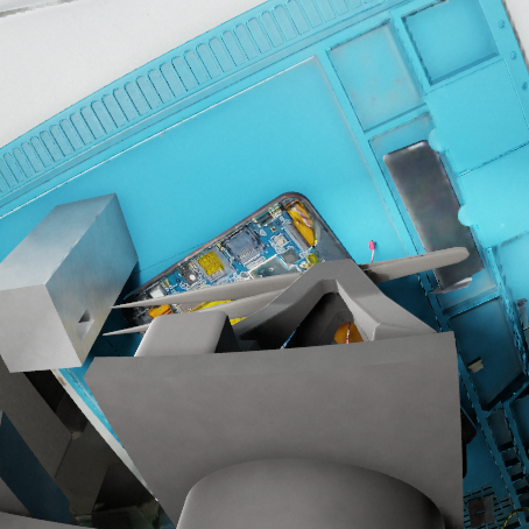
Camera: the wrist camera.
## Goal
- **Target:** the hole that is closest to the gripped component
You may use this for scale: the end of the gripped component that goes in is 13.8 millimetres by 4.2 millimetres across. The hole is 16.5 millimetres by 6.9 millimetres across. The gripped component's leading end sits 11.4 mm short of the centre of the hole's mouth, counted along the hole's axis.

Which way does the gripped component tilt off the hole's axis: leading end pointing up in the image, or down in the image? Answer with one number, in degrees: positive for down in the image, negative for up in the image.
0.6

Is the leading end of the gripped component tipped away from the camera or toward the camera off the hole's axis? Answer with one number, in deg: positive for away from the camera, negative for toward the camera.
-1.2

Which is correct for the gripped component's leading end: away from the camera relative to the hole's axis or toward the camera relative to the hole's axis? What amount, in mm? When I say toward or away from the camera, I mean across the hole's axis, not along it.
4.6 mm toward

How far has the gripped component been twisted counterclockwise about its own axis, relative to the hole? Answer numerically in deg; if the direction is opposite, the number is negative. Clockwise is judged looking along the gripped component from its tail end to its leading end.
16.6

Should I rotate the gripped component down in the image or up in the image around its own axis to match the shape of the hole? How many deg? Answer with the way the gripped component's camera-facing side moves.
16.6 degrees up

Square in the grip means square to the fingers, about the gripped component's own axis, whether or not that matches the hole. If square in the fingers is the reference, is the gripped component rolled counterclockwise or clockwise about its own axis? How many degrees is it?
12.7 degrees counterclockwise

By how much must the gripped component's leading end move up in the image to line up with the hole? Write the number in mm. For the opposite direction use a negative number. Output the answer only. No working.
0.0
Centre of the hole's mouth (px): (85, 323)
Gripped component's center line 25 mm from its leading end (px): (166, 311)
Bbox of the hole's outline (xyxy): [76, 307, 93, 340]
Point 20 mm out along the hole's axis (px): (130, 317)
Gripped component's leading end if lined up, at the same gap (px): (110, 320)
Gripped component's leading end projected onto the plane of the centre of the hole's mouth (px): (79, 324)
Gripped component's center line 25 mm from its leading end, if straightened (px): (166, 312)
